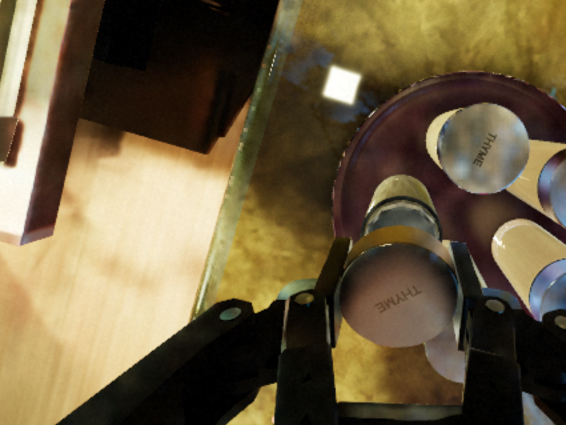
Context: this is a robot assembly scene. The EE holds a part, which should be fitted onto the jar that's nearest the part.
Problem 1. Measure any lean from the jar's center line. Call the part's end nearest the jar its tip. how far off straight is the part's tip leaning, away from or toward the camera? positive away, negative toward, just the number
-9.3°
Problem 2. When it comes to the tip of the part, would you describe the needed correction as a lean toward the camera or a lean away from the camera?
Away
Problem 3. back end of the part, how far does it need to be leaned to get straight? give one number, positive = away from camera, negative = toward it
-9.3°
